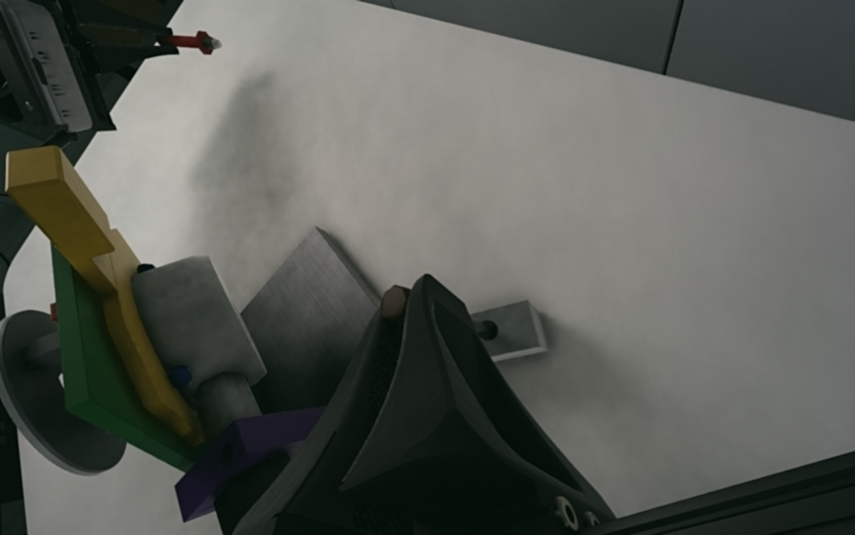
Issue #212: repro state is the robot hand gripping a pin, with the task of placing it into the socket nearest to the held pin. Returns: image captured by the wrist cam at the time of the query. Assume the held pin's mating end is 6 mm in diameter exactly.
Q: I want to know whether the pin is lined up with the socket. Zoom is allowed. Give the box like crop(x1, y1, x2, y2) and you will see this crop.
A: crop(430, 260, 530, 360)
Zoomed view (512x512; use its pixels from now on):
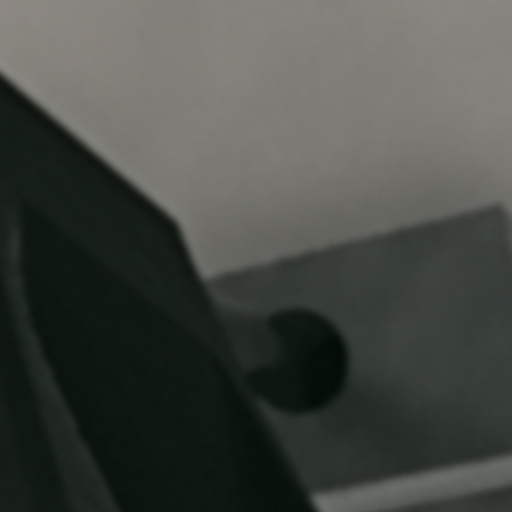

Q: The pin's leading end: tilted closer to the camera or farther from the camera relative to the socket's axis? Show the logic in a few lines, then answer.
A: If it were straight, the pin would be seen about 17° from end-on
It's seen about 30° from end-on
Its back end leans 30 - 17 = 13° farther from the camera, so its leading end points closer to the camera
Final answer: Closer

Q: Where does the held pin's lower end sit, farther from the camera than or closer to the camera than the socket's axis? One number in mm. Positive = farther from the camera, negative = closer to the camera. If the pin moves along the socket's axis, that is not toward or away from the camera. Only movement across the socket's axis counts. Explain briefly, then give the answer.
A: Leading end at x=271, y=349, socket at x=295, y=360
Gap along the axis ≈ 2.7 mm
Pushed straight in, it lands at x=280, y=352
Its miss has a component of 17.8 px farther from the camera
Scale that way ≈ 10.98 px/mm
Offset = 17.8 / 10.98 = 1.6 mm
Final answer: 1.6

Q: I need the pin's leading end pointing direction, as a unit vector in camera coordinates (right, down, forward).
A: [0.61, 0.27, 0.75]

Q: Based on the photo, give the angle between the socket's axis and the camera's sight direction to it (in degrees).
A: 16°

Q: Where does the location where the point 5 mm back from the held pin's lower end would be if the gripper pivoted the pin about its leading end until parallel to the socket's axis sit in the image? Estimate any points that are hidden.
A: x=254, y=342
